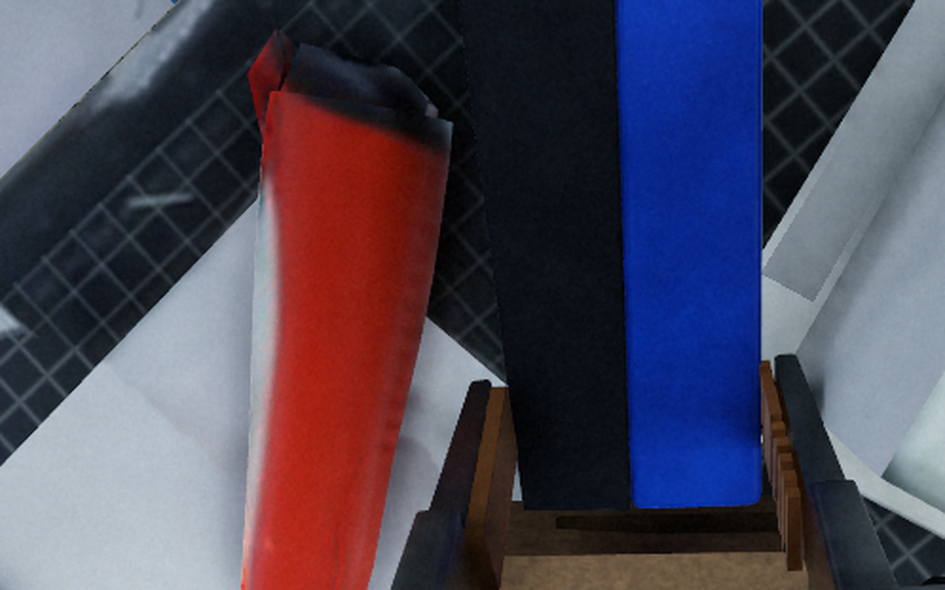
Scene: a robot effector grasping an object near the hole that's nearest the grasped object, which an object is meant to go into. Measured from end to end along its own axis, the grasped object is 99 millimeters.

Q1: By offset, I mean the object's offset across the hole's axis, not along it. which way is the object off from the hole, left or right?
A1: left
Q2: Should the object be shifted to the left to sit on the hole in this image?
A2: No
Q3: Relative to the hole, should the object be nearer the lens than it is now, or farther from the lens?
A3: Farther
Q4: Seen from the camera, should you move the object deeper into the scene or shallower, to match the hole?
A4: Deeper
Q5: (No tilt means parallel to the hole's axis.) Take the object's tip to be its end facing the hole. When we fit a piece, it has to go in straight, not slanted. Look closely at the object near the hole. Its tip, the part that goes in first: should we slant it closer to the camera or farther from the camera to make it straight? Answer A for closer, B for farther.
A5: B
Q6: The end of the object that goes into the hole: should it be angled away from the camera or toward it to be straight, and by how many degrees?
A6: Away from the camera, 5.4°
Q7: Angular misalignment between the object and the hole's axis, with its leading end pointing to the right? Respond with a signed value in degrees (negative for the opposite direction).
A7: 0.5
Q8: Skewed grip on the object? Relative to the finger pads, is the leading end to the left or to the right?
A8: Left
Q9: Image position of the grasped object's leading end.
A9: (639, 506)
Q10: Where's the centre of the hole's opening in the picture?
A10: (671, 523)
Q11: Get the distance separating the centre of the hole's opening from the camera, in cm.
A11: 19.4 cm
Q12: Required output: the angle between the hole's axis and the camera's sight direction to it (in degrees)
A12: 52.2°
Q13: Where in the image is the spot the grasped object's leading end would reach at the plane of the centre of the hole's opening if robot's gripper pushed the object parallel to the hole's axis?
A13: (640, 537)
